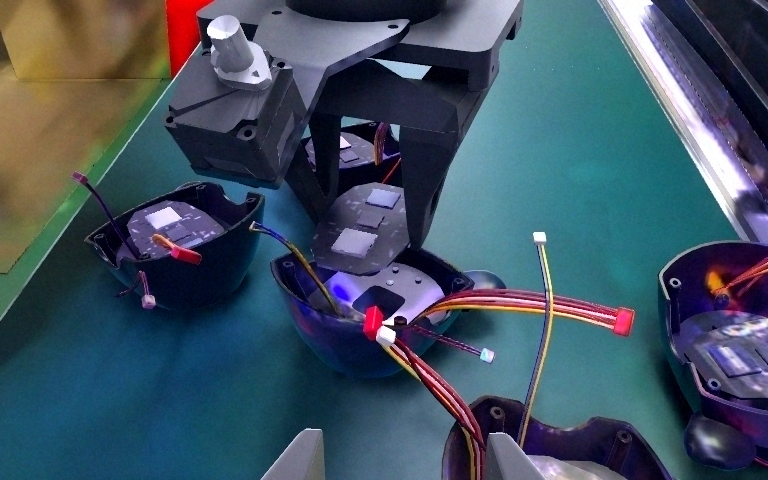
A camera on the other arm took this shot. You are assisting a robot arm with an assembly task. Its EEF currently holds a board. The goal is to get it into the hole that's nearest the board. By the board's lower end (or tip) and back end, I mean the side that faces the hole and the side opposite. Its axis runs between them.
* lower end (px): (368, 269)
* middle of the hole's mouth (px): (378, 302)
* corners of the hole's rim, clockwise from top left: (348, 306), (374, 283), (408, 299), (383, 324)
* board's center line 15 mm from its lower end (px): (368, 243)
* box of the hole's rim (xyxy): [348, 283, 408, 324]
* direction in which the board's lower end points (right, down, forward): [0.00, 0.79, 0.61]
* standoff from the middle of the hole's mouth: 28 mm
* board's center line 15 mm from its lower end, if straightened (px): (368, 242)
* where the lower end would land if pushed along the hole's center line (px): (370, 314)

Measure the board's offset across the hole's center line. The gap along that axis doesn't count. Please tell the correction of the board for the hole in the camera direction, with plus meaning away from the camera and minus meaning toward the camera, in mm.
+8 mm

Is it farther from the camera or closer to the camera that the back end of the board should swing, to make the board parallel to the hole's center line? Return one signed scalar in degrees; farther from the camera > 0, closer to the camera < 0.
1
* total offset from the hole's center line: 9 mm
